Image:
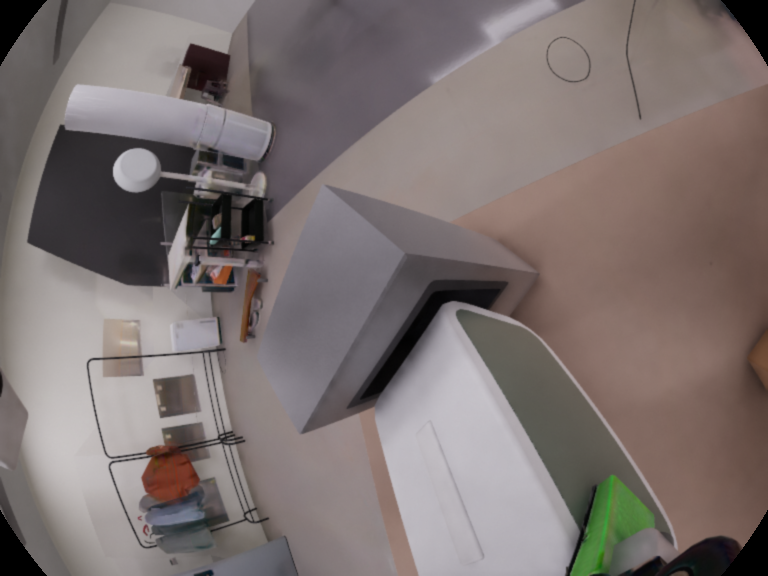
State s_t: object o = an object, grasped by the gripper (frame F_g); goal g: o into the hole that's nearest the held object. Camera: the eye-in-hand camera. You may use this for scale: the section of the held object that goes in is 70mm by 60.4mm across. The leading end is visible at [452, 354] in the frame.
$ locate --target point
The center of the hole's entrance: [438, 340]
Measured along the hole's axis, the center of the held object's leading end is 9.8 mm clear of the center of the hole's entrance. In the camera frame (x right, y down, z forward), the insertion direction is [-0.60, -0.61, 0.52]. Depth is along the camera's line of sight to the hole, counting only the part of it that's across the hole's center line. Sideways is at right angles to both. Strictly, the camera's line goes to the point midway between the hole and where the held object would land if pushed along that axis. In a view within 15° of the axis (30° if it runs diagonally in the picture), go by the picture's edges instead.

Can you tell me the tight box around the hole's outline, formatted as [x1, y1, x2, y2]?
[358, 288, 501, 400]
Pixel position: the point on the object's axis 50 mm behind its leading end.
[497, 438]
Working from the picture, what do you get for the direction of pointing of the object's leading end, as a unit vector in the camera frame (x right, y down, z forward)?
[-0.22, -0.55, 0.81]
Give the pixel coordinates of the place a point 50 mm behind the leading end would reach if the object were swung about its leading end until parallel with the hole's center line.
[523, 426]
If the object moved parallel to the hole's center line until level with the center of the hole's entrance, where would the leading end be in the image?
[439, 341]
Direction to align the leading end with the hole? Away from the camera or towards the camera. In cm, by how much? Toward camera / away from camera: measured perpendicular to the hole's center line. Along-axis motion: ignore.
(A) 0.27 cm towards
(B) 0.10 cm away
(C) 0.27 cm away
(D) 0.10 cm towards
A
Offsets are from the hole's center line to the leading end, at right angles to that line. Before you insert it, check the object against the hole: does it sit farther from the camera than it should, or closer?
Farther
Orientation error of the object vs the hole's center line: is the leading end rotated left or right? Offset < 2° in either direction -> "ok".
Right
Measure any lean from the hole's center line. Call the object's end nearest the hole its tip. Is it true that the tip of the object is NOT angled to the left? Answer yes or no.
yes
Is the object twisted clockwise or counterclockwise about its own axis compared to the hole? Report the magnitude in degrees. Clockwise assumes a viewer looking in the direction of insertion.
Counterclockwise, 1°
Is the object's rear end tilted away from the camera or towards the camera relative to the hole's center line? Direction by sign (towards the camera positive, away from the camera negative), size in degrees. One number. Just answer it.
25
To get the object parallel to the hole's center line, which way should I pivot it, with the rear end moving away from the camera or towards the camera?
Away
